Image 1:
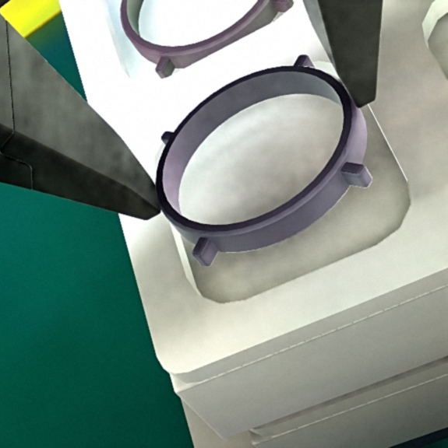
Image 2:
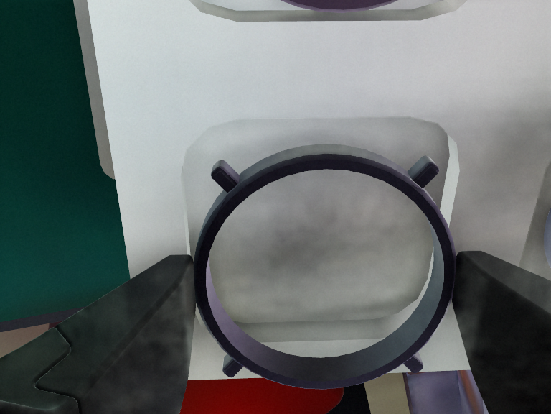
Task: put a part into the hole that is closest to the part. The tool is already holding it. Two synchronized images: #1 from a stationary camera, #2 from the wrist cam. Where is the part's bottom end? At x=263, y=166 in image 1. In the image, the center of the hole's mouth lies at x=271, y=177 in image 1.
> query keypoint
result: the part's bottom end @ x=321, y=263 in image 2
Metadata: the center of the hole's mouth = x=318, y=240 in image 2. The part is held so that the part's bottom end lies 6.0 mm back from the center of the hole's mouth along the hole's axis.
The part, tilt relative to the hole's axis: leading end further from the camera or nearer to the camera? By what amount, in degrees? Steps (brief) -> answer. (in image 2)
Leading end at x=321, y=263
10 mm back along its center line: x=326, y=289
If it were straight, that would be at x=328, y=298
The difference has a component of 8.4 px nearer to the camera
At about 4.47 px/mm, that's 8.4 / 4.47 = 1.9 mm
Its tail end leans asin(1.9 / 10) = 11° that way, so its leading end points further from the camera
=> 11° further
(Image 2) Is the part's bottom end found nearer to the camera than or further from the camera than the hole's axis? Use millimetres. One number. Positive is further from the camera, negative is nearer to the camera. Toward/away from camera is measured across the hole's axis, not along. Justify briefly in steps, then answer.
Image 2: leading end at x=321, y=263, hole at x=318, y=240
Image 1: leading end at x=263, y=166, hole at x=271, y=177
Let g be the gap along the axis, d the offset away from image 2's camera, and s the offset to the right in image 2
s ≈ -0.2 mm
In image 2 it looks 4.3 mm out along the axis: 0.59 g + 0.81 d = 4.3
In image 1 it looks 2.8 mm out along the axis: 0.59 g - 0.8 d + 0.04 s = 2.8
Solving: g = 6.0 mm, d = 0.9 mm
=> 0.9
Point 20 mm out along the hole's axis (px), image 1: x=239, y=129
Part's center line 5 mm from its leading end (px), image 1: x=253, y=152
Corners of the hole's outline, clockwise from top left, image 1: x=144, y=142, x=339, y=44, x=430, y=223, x=197, y=321
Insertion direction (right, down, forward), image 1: [0.50, 0.46, 0.73]
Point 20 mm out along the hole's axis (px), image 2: x=332, y=309
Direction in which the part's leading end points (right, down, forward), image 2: [-0.01, -0.37, 0.93]
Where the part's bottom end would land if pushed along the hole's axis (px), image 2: x=317, y=244
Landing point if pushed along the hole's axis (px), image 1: x=272, y=180
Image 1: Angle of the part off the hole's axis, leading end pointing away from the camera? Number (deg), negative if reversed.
-11
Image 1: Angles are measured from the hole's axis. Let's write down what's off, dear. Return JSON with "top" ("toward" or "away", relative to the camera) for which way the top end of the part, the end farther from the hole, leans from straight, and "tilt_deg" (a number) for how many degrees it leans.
{"top": "away", "tilt_deg": 11}
